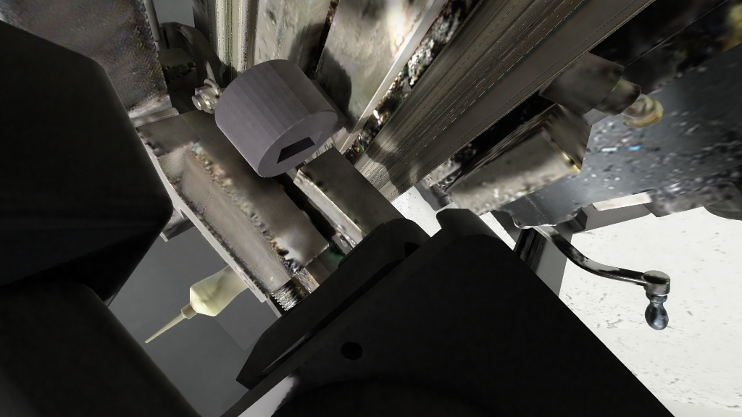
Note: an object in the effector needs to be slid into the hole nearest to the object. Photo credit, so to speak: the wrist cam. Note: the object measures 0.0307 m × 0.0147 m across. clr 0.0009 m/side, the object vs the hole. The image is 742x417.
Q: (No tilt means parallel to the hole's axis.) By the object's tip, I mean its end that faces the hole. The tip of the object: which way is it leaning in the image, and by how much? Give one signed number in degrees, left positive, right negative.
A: 6°
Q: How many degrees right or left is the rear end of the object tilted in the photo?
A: 6° right.
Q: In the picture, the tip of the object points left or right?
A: left
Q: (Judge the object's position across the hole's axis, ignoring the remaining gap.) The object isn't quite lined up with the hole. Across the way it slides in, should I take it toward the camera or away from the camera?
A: away
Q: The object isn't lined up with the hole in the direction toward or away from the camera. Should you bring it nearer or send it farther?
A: Farther
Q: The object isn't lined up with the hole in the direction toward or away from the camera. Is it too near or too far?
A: Too near
